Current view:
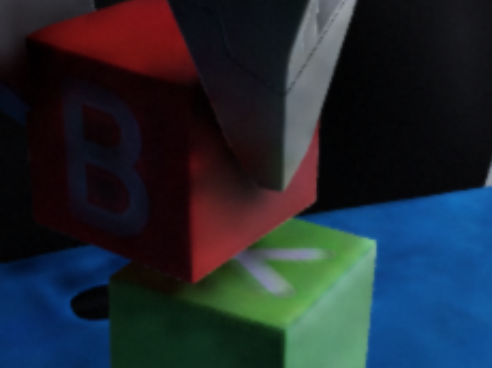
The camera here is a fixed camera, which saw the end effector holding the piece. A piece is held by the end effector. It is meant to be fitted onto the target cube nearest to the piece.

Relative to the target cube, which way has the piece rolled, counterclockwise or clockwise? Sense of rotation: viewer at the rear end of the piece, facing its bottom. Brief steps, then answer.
Across its bottom, its midline runs from (107, 184) to (260, 241)
Matched to the target cube, that would run from (99, 189) to (267, 236)
So it's rolled about 7° clockwise
So: clockwise
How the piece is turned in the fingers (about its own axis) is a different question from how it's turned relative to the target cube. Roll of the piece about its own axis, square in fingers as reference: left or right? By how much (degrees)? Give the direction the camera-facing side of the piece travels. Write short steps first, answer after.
Across its bottom, its midline runs from (107, 184) to (260, 241)
Square in the fingers, that would run from (94, 193) to (271, 232)
So it's rolled about 12° left
So: left, 12°
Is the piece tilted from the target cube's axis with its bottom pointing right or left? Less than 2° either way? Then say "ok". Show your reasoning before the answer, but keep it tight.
Bottom at (181, 212)
20 mm back along its center line: (180, 94)
If it were straight, that would be at (183, 92)
The difference has a component of 2.9 px left
At about 7.21 px/mm, that's 2.9 / 7.21 = 0.4 mm
Its rear end leans asin(0.4 / 20) = 1° that way, so its bottom points right
So: ok
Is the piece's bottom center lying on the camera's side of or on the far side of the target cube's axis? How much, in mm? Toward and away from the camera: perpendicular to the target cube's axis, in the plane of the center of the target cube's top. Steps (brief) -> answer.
Bottom at (181, 212), target cube at (251, 256)
Gap along the axis ≈ 4.7 mm
Pushed straight on, it lands at (181, 239)
Its miss has a component of 18.0 px away from the camera
Scale that way ≈ 3.22 px/mm
Offset = 18.0 / 3.22 = 5.6 mm
So: far side, 5.6 mm
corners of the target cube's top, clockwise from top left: (105, 275), (220, 196), (379, 239), (288, 330)
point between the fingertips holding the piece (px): (167, 150)
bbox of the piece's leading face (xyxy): [31, 151, 317, 287]
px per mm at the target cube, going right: 6.7
